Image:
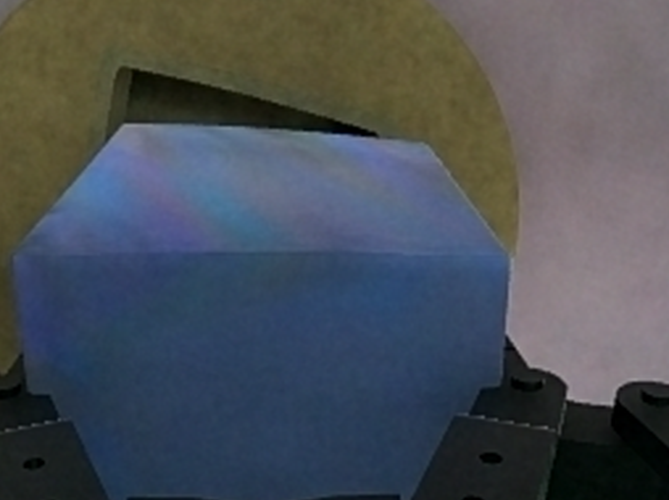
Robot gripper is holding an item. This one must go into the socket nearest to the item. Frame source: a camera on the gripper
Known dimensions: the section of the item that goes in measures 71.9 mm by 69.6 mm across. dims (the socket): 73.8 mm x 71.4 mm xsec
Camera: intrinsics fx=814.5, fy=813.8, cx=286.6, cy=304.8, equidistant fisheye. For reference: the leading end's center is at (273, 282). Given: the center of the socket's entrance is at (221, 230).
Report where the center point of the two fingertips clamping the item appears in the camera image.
(268, 348)
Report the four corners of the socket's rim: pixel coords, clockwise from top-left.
(118, 65), (388, 128), (316, 381), (71, 326)
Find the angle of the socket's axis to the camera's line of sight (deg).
16°
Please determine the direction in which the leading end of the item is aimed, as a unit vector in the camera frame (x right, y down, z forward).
[-0.01, -0.37, 0.93]
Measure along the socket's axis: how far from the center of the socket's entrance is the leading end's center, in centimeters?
Unclear from this far: about 2.60 to 4.90 cm. A closer look would settle it.
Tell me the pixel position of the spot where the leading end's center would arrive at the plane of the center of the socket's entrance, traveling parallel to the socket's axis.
(273, 243)
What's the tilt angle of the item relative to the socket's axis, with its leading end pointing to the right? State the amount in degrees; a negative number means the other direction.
0
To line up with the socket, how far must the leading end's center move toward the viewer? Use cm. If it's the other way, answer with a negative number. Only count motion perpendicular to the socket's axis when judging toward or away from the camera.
0.20
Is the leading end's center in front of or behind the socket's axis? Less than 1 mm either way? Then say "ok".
Behind
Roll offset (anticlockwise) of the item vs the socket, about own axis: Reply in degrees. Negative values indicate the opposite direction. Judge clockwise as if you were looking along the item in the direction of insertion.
11
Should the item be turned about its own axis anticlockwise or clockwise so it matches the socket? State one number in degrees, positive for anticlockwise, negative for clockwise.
-11
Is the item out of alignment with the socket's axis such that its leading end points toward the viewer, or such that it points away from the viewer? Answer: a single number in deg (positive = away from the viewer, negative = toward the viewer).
-1
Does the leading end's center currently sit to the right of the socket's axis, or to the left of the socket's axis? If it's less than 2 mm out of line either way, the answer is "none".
Right
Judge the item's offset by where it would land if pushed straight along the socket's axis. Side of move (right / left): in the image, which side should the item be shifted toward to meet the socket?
Left
